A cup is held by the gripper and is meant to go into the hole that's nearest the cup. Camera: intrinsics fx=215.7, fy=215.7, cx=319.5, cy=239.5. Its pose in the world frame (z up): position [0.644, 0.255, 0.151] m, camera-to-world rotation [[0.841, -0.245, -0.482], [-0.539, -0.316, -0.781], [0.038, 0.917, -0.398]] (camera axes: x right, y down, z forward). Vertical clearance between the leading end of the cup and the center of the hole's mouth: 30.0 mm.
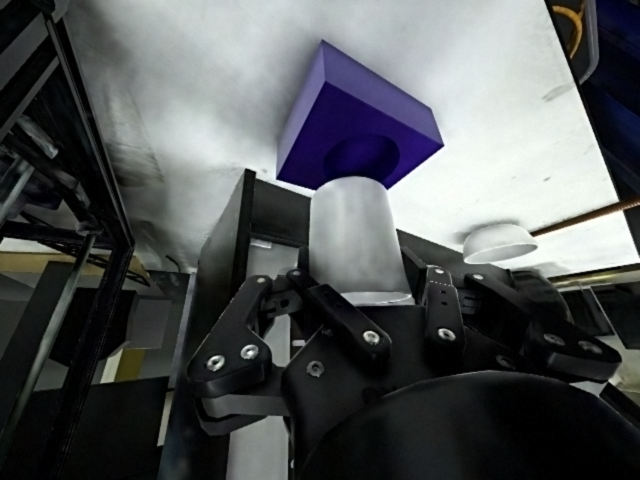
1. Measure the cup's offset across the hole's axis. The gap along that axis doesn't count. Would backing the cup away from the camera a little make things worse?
Yes
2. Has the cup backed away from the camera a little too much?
Yes
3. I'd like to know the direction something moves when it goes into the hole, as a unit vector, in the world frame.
[0.00, 0.00, -1.00]
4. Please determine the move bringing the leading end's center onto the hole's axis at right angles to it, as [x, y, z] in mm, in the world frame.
[13.2, -2.4, 0.0]
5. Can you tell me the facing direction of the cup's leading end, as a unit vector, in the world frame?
[0.02, 0.00, -1.00]
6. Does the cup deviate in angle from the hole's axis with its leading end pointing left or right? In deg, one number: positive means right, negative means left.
1.1
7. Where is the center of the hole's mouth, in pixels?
(360, 165)
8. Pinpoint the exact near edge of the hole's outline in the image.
(357, 134)
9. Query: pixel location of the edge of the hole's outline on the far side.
(362, 188)
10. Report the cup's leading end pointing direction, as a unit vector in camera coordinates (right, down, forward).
[-0.02, -0.92, 0.38]
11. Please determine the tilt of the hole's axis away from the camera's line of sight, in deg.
48.9°
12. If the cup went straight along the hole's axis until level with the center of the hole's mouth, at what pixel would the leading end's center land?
(345, 170)
